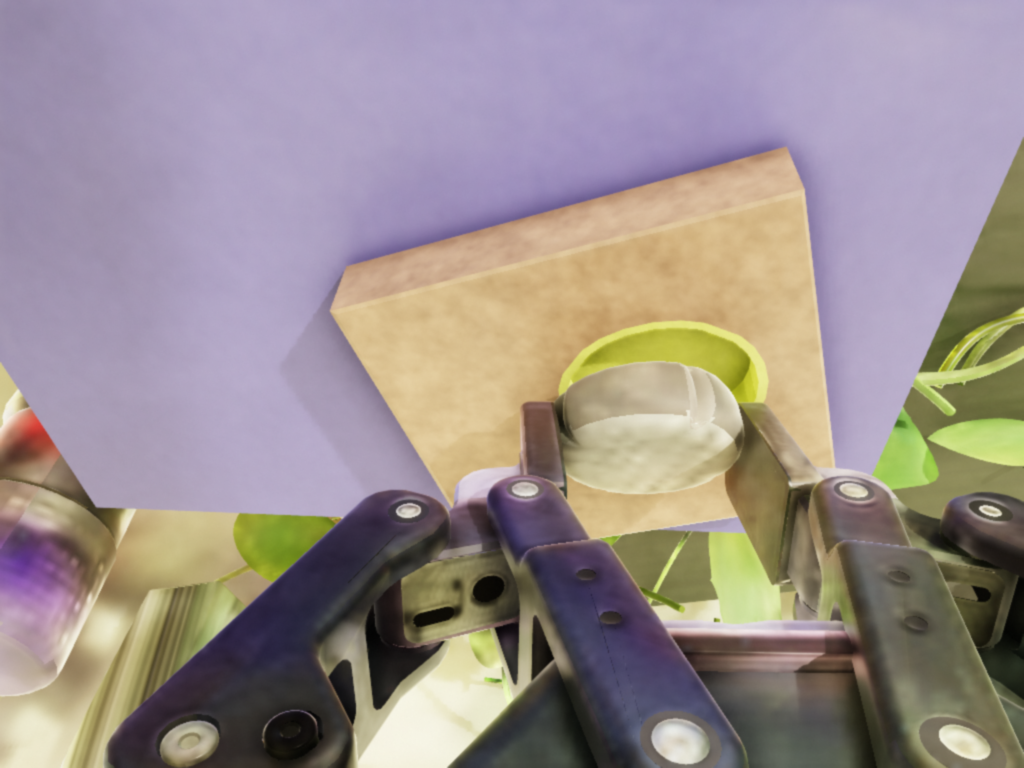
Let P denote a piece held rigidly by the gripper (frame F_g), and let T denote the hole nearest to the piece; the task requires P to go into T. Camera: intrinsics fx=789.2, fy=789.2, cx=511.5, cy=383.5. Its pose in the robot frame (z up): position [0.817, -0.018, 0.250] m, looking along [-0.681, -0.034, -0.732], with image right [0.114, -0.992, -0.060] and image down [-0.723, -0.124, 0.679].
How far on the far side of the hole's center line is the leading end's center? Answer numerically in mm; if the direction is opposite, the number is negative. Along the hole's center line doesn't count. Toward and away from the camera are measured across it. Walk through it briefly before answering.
Leading end at (638, 401), hole at (661, 393)
Gap along the axis ≈ 5.2 mm
Pushed straight in, it lands at (637, 385)
Its miss has a component of 10.6 px to the near side
Scale that way ≈ 3.25 px/mm
Offset = 10.6 / 3.25 = 3.3 mm
Answer: -3.3
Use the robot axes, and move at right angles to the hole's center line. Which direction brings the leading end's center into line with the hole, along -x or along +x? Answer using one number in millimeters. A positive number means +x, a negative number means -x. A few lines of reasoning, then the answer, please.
Move right ≈ 5.1 mm, along [0.30, -0.95, 0.00]
Move to the far side ≈ 3.2 mm, along [-0.95, -0.30, 0.00]
x: 5.1 × 0.3 + 3.2 × -0.95 = -1.5 mm
Answer: -1.5
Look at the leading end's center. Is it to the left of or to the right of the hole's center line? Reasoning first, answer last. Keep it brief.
Leading end at (638, 401), hole at (661, 393)
Gap along the axis ≈ 5.2 mm
Pushed straight in, it lands at (637, 385)
Its miss has a component of 23.1 px left
Scale that way ≈ 4.54 px/mm
Offset = 23.1 / 4.54 = 5.1 mm
Answer: left
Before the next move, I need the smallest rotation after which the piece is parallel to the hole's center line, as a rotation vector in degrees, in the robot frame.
[-5, 11, 0]
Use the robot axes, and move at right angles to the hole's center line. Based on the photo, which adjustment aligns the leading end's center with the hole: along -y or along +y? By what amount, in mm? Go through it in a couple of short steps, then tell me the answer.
Move right ≈ 5.1 mm, along [0.30, -0.95, 0.00]
Move to the far side ≈ 3.2 mm, along [-0.95, -0.30, 0.00]
y: 5.1 × -0.95 + 3.2 × -0.3 = -5.8 mm
Answer: 5.8 mm -y
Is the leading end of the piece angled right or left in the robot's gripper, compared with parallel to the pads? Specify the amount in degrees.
0°
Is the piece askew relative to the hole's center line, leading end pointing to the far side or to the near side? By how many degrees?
12° to the near side
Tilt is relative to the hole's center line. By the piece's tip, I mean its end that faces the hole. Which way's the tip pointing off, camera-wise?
Toward the camera.
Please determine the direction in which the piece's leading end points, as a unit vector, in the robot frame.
[0.20, 0.08, -0.98]
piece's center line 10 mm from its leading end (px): (643, 440)
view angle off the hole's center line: 44°
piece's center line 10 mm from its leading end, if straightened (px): (641, 434)
